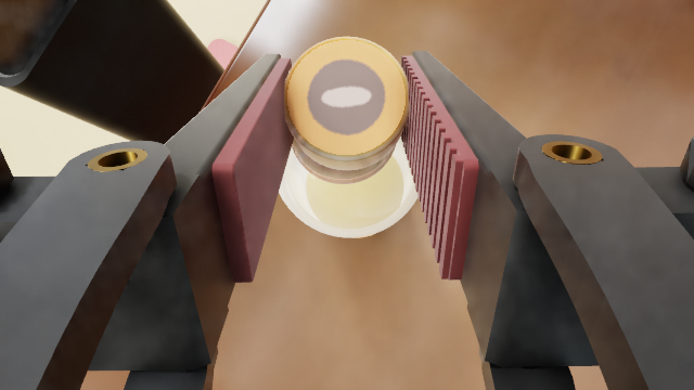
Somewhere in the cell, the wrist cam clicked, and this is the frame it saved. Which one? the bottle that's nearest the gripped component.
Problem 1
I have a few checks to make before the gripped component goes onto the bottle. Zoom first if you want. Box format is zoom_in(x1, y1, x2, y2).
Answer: zoom_in(270, 20, 460, 210)
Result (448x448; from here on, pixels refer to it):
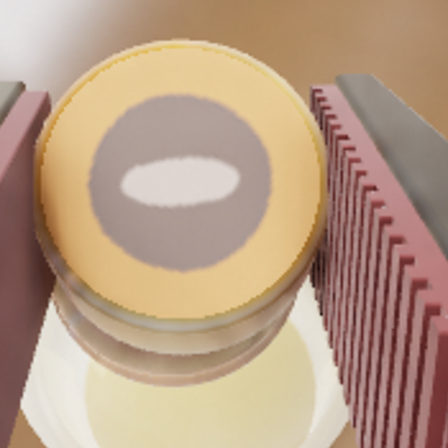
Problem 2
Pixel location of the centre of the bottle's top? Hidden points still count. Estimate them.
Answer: (171, 249)
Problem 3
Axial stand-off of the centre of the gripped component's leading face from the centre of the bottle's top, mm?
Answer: 12.9 mm
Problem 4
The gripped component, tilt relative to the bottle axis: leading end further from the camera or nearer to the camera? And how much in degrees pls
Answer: Further, 1.1 deg
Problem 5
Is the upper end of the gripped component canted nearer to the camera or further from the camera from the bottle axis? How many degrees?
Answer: Nearer, 1.1 deg
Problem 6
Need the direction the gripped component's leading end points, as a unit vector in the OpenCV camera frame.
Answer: [0.01, 0.09, 1.00]
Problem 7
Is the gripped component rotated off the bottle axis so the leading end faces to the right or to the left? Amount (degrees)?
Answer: Left, 1.5 deg
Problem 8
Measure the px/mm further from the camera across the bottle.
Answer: 7.4
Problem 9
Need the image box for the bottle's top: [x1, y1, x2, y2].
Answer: [46, 128, 298, 373]
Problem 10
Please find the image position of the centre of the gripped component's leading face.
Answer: (181, 219)
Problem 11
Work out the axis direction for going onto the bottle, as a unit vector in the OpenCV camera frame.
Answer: [0.04, 0.11, 0.99]
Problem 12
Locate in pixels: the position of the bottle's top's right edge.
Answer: (298, 228)
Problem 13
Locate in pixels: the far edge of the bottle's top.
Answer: (151, 128)
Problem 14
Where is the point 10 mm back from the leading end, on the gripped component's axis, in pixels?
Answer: (180, 192)
